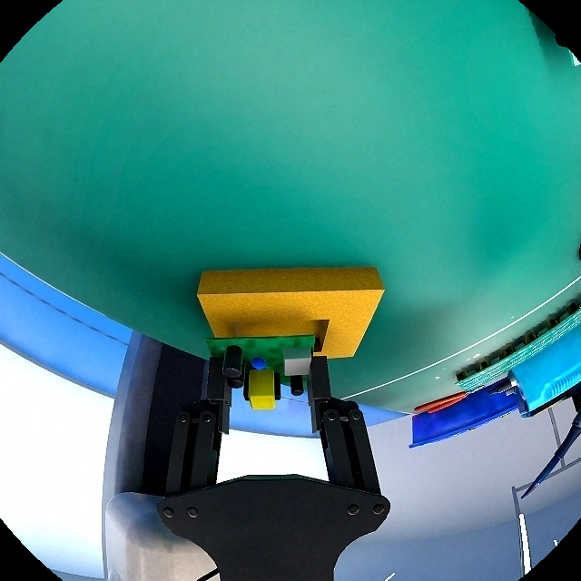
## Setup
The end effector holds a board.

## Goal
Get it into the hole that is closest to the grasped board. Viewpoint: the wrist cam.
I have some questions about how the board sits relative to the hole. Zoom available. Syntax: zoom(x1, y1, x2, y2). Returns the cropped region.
zoom(120, 240, 380, 500)
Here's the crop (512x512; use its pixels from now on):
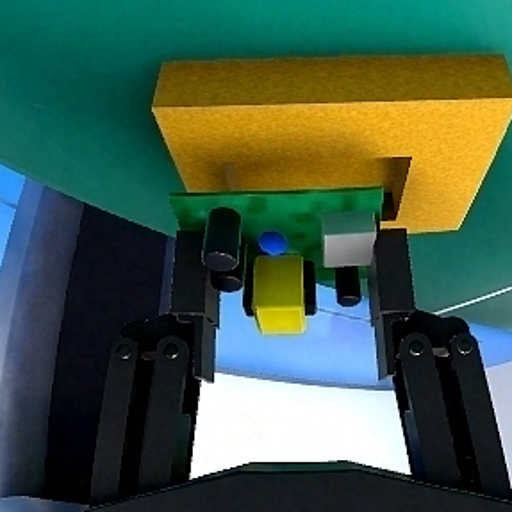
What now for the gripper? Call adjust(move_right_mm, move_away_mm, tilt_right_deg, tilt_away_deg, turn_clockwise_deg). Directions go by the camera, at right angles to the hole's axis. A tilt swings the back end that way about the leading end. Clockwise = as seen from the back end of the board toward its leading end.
adjust(9.9, 10.5, 0, 13, 0)
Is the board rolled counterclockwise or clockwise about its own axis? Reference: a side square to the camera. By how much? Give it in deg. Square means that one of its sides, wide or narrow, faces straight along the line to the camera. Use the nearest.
Counterclockwise, 5°
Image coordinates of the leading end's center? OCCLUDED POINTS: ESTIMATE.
(280, 239)
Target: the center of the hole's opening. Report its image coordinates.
(318, 195)
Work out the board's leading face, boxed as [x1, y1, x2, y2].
[169, 185, 383, 278]
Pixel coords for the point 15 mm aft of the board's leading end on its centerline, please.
(280, 291)
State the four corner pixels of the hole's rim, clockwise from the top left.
(221, 161), (412, 156), (395, 220), (242, 225)
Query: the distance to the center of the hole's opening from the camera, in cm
14.2 cm
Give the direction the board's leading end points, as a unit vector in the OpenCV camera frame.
[-0.06, -0.60, 0.80]
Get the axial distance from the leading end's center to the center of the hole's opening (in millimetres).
18.3 mm
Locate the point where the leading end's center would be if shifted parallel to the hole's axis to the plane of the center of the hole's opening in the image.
(281, 176)
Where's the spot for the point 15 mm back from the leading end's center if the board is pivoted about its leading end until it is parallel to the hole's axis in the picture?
(280, 296)
